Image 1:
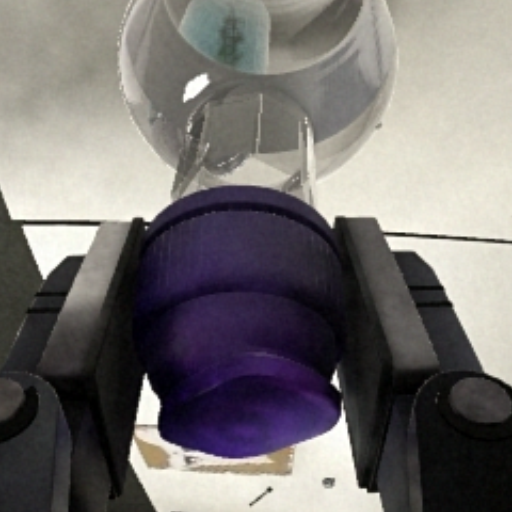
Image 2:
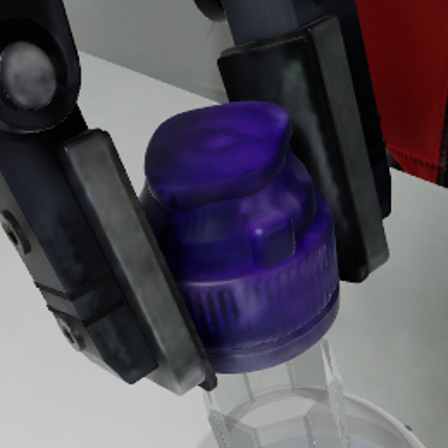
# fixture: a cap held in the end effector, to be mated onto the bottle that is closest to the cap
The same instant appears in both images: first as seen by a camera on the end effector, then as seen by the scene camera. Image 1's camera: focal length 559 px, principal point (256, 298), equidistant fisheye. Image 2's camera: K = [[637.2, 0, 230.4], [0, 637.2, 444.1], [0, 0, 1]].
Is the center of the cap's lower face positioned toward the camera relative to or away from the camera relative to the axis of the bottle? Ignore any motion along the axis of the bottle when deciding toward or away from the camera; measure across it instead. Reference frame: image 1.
Toward
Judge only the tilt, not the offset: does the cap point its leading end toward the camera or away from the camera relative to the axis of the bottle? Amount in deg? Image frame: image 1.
Away, 1 deg
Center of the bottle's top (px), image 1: (244, 211)
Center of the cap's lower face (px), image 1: (239, 262)
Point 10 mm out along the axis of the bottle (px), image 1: (241, 251)
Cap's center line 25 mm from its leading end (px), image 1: (241, 403)
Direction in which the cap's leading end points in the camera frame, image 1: [-0.03, -0.78, 0.63]
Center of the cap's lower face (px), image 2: (243, 308)
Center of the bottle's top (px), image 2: (268, 375)
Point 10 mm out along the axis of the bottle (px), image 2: (258, 336)
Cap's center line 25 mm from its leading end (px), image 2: (215, 165)
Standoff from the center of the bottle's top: 14.9 mm
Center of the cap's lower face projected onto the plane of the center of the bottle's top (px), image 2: (259, 368)
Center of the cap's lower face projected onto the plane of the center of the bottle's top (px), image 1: (245, 200)
